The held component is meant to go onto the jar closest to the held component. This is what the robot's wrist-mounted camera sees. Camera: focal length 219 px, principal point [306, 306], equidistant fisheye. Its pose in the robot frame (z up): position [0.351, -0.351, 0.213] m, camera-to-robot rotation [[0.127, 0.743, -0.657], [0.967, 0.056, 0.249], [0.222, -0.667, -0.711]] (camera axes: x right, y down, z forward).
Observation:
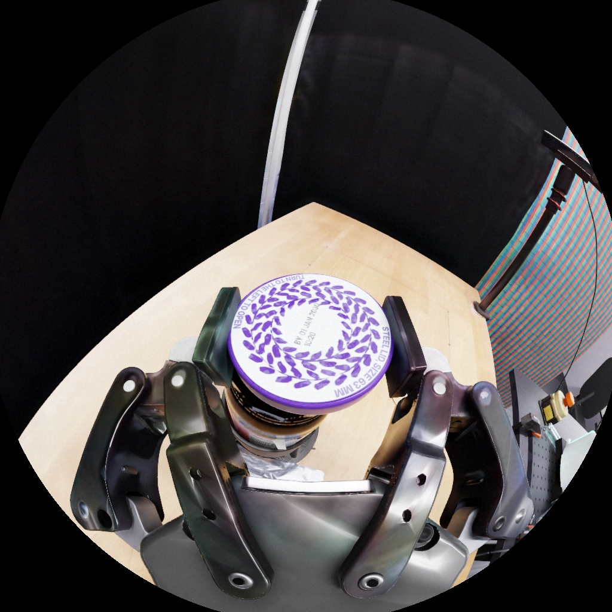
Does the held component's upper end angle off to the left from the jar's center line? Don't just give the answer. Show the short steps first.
Leading end at [310, 339]
10 mm back along its center line: [311, 323]
If it were straight, that would be at [316, 324]
The difference has a component of 4.9 px to the left
At about 2.6 px/mm, that's 4.9 / 2.6 = 1.9 mm
Its upper end leans asin(1.9 / 10) = 11° that way, so its leading end points to the right
Answer: yes
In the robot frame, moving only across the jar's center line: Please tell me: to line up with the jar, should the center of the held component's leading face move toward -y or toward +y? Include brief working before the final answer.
Move to the right ≈ -5.9 mm, along [0.41, 0.91, 0.00]
Move further from the camera ≈ -0.2 mm, along [-0.91, 0.41, 0.00]
y: -5.9 × 0.91 + -0.2 × 0.41 = -5.5 mm
Answer: -y
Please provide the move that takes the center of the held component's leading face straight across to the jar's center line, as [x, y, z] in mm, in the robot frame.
[-2.2, -5.5, 0.0]
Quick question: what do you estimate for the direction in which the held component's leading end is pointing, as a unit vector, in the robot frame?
[0.06, 0.18, -0.98]
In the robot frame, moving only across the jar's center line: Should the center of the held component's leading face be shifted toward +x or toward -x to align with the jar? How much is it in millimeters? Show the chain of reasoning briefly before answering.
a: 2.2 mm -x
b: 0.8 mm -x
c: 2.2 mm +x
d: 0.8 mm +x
Move to the right ≈ -5.9 mm, along [0.41, 0.91, 0.00]
Move further from the camera ≈ -0.2 mm, along [-0.91, 0.41, 0.00]
x: -5.9 × 0.41 + -0.2 × -0.91 = -2.2 mm
Answer: a
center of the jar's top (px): [288, 361]
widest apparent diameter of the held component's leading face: 154 px
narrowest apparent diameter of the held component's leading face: 127 px
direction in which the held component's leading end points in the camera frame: [-0.03, 0.71, 0.71]
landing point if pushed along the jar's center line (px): [299, 365]
